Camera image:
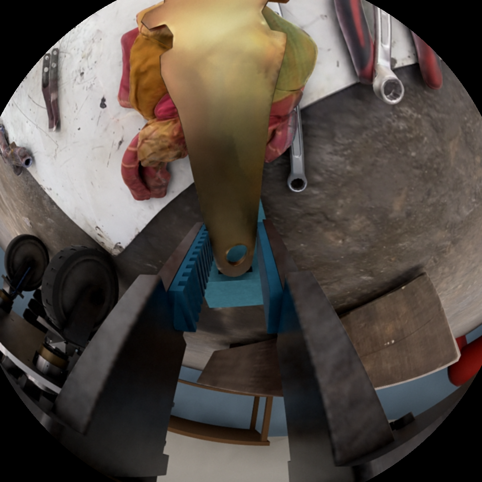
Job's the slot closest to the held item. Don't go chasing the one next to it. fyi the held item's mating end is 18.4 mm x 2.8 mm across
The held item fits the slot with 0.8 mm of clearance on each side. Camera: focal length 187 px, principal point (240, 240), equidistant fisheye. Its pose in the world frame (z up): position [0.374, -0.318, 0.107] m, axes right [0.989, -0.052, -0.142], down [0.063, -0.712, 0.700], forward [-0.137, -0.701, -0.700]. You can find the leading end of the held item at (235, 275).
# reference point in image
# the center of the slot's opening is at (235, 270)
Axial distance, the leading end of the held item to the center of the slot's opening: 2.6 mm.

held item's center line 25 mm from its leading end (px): (232, 243)
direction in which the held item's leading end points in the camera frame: [0.04, 0.71, 0.70]
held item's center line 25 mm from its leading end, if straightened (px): (231, 243)
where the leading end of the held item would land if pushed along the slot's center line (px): (235, 277)
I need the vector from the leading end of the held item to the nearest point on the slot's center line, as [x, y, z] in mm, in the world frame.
[-1.1, 0.0, -5.2]
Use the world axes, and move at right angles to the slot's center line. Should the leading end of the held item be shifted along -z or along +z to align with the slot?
-z
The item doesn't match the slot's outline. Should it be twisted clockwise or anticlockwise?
clockwise
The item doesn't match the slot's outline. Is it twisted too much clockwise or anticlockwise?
anticlockwise
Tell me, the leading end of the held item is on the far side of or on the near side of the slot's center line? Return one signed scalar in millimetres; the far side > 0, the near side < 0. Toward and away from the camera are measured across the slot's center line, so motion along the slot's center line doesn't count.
-5
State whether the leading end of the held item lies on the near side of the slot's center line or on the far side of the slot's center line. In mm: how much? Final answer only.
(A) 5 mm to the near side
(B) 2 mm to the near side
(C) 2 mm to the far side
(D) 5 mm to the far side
A
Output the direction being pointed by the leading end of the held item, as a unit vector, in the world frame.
[-0.02, -1.00, 0.00]
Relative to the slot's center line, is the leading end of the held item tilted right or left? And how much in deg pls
1 degree left
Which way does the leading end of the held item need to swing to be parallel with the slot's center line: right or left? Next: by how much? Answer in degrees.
1 degree right
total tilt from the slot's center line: 1 degree
